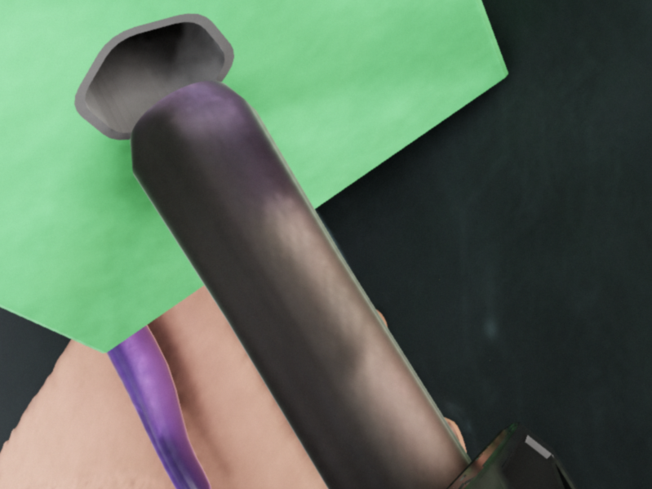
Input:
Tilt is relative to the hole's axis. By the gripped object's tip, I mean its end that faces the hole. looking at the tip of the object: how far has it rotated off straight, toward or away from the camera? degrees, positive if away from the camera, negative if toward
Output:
-9°
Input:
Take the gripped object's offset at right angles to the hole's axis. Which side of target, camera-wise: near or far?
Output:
Far.
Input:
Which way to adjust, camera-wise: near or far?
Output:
Near.
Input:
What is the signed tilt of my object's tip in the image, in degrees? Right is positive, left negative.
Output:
-2°
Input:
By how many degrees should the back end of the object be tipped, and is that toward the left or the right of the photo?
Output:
2°, toward the left.
